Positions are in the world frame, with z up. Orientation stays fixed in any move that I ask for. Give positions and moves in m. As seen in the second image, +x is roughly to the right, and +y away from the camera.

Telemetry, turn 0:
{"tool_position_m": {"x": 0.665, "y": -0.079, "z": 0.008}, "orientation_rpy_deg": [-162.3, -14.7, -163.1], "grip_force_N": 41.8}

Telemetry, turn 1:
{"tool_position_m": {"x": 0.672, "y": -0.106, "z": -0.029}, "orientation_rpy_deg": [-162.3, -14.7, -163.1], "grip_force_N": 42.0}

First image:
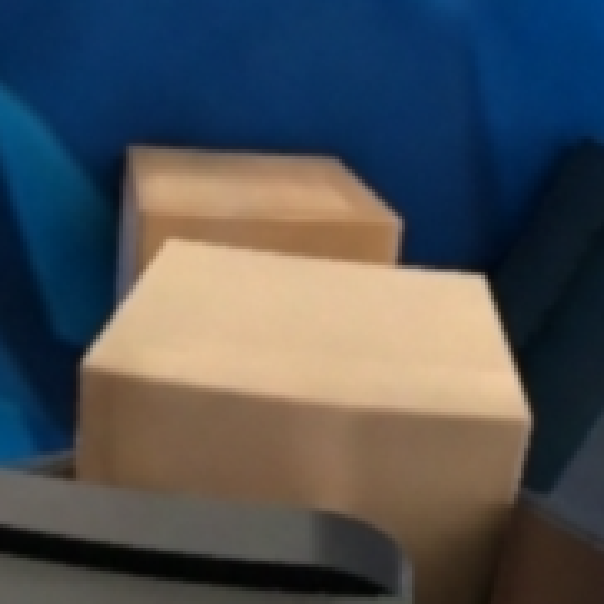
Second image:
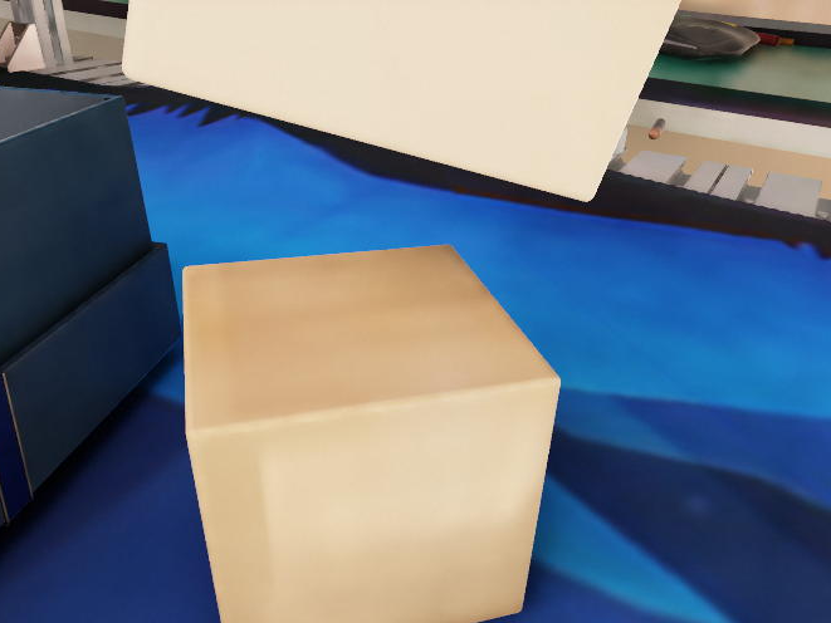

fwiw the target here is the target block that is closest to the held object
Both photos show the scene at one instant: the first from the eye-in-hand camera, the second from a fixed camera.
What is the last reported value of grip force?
42.0 N

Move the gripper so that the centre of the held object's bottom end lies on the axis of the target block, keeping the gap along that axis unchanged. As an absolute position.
{"x": 0.672, "y": -0.102, "z": -0.029}

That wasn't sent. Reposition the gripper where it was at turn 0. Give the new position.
{"x": 0.665, "y": -0.079, "z": 0.008}

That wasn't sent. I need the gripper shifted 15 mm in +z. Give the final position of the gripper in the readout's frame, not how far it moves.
{"x": 0.672, "y": -0.106, "z": -0.014}
